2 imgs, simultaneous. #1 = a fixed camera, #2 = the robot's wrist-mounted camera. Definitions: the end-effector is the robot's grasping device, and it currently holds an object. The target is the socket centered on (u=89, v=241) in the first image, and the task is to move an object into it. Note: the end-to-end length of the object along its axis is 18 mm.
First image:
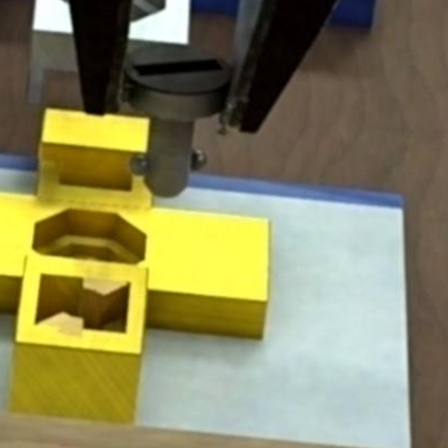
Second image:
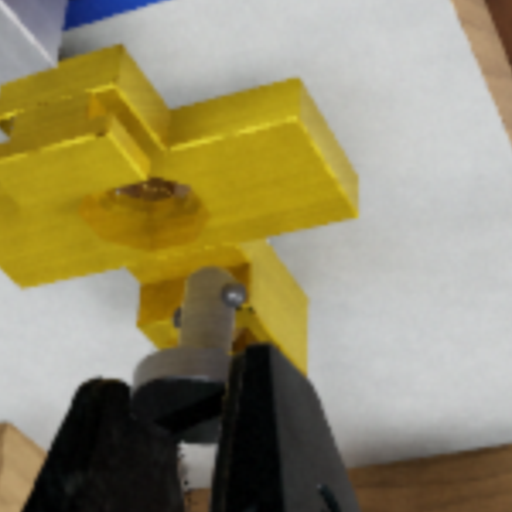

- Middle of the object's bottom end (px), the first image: (164, 191)
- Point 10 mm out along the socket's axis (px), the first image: (95, 178)
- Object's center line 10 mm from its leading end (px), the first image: (171, 124)
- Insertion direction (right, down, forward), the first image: [-0.10, 0.83, 0.54]
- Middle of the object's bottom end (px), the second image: (212, 275)
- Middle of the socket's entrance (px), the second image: (143, 213)
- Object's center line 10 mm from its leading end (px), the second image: (204, 348)
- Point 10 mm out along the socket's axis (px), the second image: (136, 283)
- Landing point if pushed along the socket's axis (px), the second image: (217, 205)
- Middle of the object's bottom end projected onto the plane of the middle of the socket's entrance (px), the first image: (157, 254)
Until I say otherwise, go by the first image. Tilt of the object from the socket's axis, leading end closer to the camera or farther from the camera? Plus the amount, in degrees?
4° closer
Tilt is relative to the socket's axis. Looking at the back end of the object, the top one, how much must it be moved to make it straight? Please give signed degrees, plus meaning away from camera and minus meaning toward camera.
-4°
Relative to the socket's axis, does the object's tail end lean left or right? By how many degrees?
0°
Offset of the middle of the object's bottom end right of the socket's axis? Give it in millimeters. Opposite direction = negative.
9
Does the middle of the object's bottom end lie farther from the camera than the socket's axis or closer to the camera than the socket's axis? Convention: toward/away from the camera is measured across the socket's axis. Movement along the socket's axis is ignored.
Closer
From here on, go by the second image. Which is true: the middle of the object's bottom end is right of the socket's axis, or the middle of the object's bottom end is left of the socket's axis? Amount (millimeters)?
9 mm right
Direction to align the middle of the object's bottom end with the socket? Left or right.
Left
